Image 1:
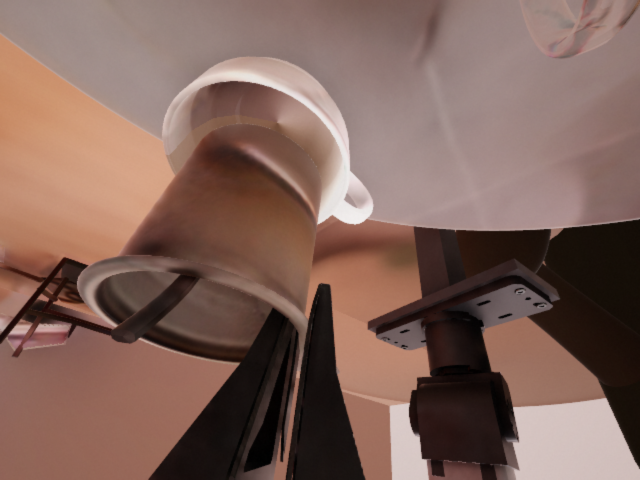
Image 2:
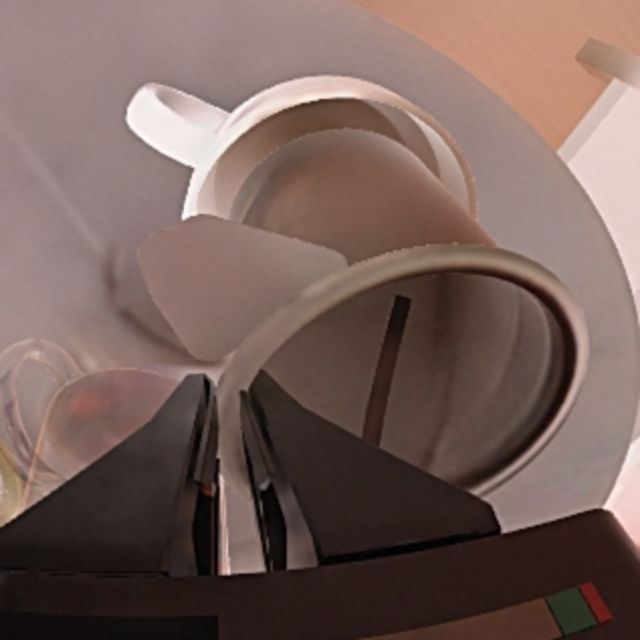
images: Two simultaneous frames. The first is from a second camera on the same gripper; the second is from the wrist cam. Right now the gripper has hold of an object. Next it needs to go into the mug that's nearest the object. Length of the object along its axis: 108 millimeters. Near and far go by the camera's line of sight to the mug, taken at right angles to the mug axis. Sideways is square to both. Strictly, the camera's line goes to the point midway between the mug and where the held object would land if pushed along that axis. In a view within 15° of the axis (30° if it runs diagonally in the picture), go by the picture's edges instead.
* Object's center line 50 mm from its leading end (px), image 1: (231, 254)
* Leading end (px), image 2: (336, 233)
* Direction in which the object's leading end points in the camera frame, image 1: [0.11, -0.76, 0.64]
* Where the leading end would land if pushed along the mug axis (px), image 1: (260, 179)
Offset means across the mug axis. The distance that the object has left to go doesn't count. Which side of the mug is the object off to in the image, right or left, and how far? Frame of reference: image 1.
Right, 2.6 mm
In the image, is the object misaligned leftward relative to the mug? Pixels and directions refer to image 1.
No
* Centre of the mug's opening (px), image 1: (257, 173)
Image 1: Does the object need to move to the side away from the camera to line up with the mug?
No
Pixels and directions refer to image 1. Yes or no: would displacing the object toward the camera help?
Yes
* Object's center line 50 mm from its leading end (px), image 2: (374, 325)
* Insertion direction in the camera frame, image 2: [-0.08, -0.38, 0.92]
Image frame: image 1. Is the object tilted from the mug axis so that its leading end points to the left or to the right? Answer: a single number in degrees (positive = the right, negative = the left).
0
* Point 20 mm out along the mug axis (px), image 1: (247, 197)
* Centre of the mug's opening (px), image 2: (335, 239)
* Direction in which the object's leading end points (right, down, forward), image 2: [-0.08, -0.39, 0.92]
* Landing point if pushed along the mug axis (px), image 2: (334, 228)
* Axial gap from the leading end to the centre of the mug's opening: 3.6 mm
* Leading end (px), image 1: (258, 183)
